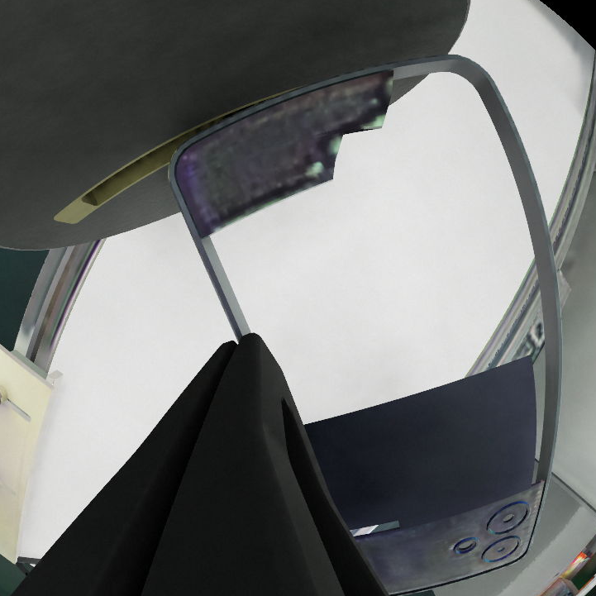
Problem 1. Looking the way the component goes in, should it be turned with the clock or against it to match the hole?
With it

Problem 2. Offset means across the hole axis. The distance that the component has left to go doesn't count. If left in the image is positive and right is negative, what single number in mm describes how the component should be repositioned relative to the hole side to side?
+22 mm

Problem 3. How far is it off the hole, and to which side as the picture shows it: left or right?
22 mm to the right

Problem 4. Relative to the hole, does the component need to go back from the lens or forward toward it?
Back from the lens, 6 mm.

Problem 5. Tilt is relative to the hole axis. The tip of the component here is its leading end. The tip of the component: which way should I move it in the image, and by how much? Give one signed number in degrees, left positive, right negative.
3.1°
